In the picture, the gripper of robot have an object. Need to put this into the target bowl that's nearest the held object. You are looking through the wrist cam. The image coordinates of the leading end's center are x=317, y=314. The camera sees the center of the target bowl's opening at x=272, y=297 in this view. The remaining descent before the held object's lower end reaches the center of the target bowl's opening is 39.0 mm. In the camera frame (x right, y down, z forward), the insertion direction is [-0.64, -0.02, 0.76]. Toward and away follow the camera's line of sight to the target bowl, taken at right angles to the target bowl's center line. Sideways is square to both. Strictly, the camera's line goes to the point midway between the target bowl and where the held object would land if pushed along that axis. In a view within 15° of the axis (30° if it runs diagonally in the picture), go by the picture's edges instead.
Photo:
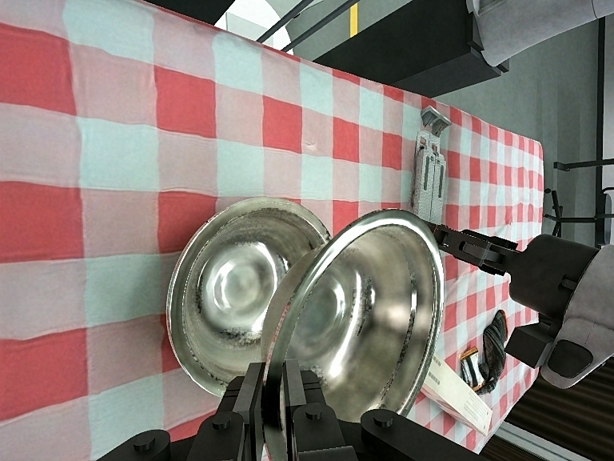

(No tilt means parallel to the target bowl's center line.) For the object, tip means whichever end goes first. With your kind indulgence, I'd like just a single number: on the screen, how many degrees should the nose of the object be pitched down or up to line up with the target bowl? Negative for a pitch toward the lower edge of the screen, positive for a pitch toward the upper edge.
-6°

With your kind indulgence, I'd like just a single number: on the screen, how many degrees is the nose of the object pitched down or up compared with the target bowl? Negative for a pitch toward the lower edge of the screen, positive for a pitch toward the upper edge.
+6°

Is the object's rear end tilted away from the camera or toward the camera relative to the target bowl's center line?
Away

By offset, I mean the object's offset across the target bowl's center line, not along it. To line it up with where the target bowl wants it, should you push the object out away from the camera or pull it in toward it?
Pull in
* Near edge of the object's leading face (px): x=273, y=300
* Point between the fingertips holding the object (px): x=273, y=392
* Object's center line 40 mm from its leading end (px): x=372, y=343
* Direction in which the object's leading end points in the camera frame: [-0.66, -0.15, 0.73]
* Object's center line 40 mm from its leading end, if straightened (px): x=371, y=333
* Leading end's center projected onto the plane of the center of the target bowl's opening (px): x=278, y=301
